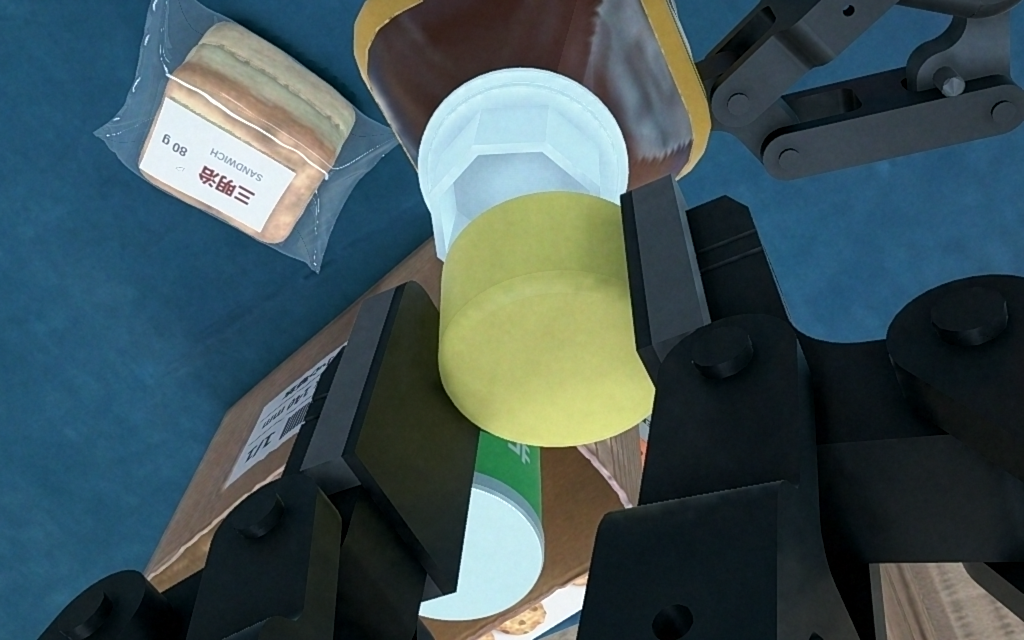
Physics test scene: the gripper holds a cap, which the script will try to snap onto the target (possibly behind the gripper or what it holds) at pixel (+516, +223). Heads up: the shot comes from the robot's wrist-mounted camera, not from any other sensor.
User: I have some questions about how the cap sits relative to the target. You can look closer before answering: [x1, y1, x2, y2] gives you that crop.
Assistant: [380, 10, 770, 400]
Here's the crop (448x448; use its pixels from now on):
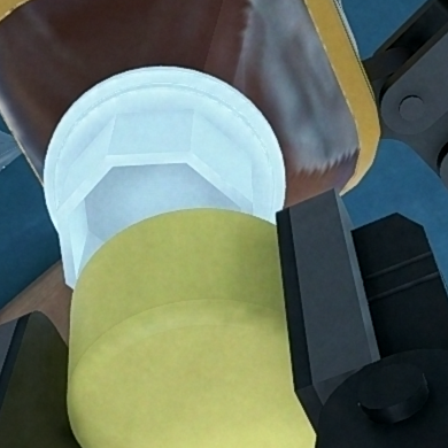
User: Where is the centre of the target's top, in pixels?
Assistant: (156, 244)
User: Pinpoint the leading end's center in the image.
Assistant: (199, 313)
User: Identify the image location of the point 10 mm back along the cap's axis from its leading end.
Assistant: (203, 370)
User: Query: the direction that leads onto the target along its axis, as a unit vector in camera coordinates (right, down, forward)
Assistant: [0.06, -0.54, 0.84]
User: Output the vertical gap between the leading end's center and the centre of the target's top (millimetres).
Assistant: 7
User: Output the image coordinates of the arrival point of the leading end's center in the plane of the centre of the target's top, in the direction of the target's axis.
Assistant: (201, 285)
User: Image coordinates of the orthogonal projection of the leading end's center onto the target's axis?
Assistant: (153, 271)
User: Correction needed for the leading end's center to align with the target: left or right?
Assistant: left
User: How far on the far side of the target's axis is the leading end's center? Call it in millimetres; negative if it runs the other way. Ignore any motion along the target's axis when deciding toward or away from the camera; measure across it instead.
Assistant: +5
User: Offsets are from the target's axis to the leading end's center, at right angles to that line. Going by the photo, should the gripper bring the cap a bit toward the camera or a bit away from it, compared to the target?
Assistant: A bit toward the camera, 5 mm.
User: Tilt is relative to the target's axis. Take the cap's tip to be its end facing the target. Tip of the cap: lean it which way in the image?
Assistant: Right
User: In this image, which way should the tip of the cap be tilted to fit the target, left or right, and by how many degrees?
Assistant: Right, 4 degrees
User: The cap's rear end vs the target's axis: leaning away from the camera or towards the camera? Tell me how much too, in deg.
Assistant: 10 deg away
